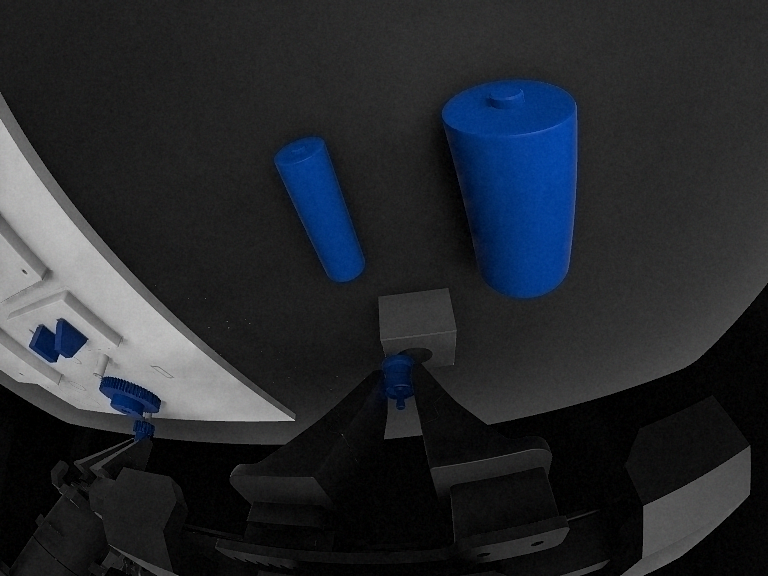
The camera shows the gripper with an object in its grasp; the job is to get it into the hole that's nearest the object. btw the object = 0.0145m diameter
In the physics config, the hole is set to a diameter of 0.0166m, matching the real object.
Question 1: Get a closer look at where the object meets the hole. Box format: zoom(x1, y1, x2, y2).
zoom(330, 330, 450, 450)
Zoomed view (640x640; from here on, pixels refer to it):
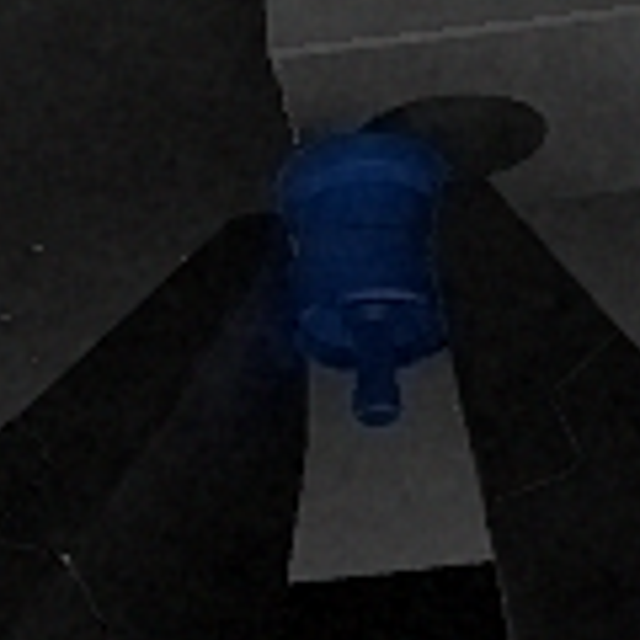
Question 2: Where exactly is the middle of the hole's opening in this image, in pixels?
[450, 140]
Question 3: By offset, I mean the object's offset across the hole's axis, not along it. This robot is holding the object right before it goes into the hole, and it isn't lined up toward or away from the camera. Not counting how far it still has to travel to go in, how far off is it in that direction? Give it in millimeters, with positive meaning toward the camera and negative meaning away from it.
+2 mm
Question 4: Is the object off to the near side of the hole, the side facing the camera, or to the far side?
near
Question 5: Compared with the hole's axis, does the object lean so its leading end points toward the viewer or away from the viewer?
away
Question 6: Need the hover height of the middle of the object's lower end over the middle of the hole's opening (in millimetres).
4 mm
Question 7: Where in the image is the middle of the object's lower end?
[363, 178]
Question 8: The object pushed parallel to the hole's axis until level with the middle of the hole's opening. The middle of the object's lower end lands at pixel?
[360, 139]
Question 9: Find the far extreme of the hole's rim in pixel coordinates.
[451, 182]
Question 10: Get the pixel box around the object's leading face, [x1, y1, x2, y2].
[276, 128, 449, 224]
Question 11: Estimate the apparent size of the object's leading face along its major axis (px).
174 px
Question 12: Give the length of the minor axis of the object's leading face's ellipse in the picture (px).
95 px
